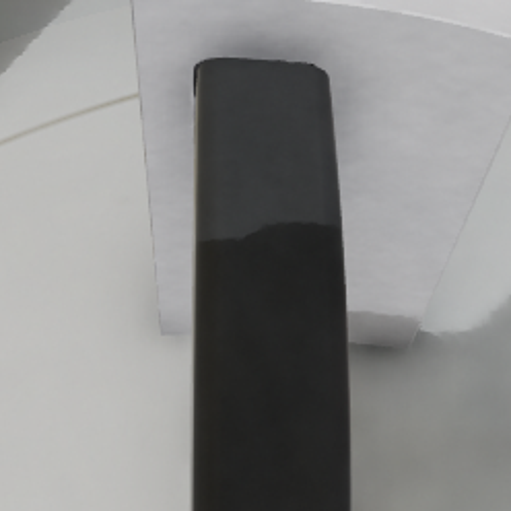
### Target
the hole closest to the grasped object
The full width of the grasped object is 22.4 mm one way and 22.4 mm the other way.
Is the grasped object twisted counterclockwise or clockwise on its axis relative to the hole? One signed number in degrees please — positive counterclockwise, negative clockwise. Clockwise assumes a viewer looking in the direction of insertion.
-3

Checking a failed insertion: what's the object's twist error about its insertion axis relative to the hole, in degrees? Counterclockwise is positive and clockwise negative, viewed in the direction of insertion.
-3°
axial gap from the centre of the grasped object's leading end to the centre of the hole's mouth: 4.6 mm

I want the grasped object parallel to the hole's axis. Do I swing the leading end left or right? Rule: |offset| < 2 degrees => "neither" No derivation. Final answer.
neither

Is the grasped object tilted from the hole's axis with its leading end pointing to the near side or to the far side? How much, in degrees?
near side, 15 degrees

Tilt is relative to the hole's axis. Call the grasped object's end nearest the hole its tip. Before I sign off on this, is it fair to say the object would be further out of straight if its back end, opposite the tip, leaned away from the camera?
Yes
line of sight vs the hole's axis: 32 degrees

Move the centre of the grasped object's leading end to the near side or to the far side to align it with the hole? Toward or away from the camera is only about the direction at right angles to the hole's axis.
far side

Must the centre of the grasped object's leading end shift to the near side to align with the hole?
no
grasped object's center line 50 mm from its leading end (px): (264, 312)
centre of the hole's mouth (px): (257, 108)
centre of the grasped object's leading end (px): (259, 97)

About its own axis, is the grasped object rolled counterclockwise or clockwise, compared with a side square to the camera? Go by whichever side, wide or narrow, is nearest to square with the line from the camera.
clockwise
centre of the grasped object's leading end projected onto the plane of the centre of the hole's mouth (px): (258, 86)
